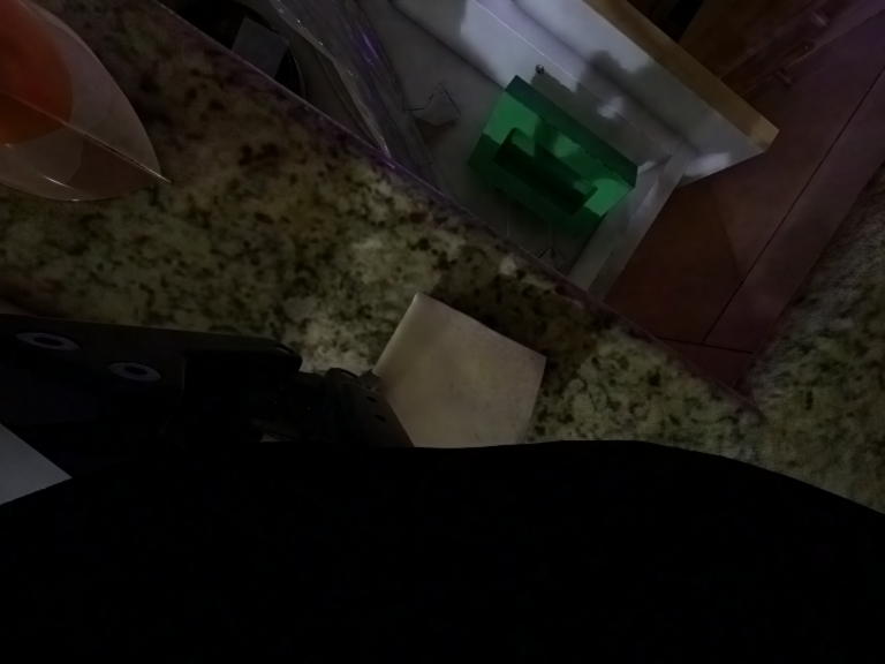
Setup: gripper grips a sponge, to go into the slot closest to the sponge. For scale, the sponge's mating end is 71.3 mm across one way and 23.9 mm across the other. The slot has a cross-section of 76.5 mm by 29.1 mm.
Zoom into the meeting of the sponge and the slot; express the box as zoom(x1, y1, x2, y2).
zoom(380, 60, 810, 490)
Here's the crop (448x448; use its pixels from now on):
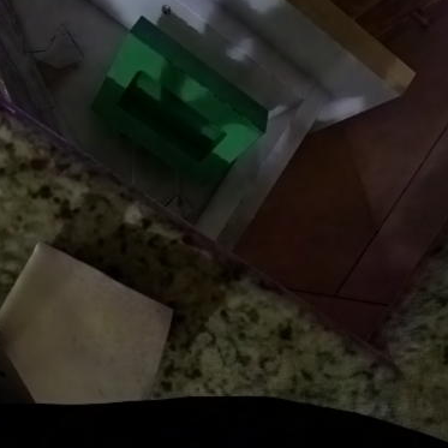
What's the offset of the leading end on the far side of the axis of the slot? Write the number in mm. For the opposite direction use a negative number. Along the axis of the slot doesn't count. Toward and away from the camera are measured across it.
+4.1
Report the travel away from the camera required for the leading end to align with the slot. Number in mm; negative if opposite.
-4.1
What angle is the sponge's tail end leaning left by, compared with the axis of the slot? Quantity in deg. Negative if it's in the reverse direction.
-1
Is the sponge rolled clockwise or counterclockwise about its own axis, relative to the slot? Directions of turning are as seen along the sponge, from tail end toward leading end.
counterclockwise
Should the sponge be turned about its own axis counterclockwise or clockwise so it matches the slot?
clockwise
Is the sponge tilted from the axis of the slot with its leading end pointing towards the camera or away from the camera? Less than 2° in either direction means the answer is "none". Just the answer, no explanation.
none
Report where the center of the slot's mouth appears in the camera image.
(171, 118)
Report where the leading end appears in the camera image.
(99, 284)
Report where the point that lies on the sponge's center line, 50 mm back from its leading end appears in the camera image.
(60, 378)
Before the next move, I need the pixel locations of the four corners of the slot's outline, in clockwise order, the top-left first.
(138, 67), (229, 133), (199, 163), (116, 104)
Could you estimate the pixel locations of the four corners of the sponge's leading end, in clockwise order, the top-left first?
(39, 238), (175, 307), (152, 325), (31, 264)
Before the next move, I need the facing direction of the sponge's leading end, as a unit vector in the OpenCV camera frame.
[0.38, -0.76, 0.53]
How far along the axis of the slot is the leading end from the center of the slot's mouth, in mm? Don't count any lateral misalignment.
150.1 mm
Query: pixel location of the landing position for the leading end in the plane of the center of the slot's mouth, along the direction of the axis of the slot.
(169, 124)
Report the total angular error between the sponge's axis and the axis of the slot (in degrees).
1°
